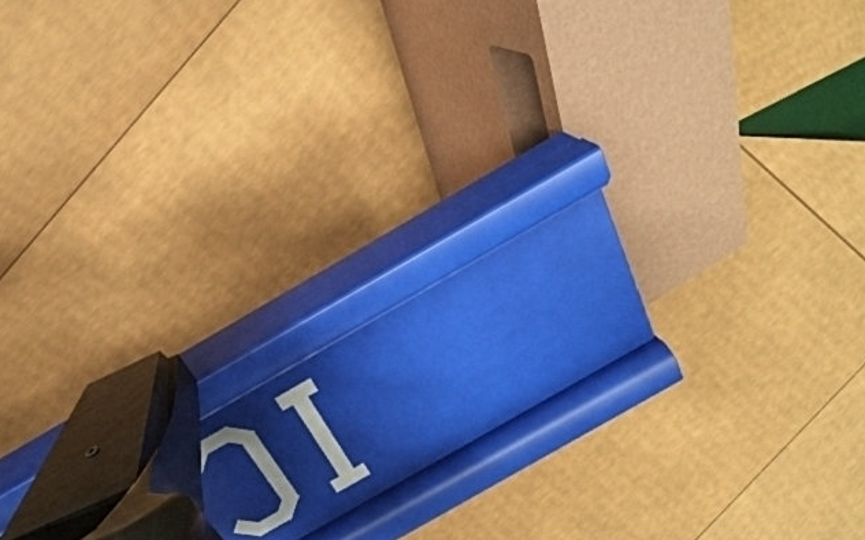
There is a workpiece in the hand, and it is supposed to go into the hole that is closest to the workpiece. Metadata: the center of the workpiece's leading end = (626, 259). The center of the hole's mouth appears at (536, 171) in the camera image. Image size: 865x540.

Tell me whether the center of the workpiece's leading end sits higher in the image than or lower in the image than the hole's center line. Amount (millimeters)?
lower, 27.4 mm
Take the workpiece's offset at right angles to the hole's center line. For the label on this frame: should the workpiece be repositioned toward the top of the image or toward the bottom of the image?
Top
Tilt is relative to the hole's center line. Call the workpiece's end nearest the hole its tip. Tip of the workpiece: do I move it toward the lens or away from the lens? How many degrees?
Away from the lens, 11°
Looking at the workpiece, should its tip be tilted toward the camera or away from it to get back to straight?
away
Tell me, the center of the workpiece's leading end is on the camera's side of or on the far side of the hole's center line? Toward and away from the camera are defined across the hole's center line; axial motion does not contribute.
camera's side
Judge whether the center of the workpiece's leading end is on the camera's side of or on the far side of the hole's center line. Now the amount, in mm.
camera's side, 21.0 mm
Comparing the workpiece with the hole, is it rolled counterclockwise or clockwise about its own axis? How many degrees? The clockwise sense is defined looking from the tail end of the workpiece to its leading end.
counterclockwise, 6°
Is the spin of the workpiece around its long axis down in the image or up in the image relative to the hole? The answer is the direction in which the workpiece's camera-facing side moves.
up
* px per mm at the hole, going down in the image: 4.1
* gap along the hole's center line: 4.1 mm
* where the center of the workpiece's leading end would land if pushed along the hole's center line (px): (642, 250)
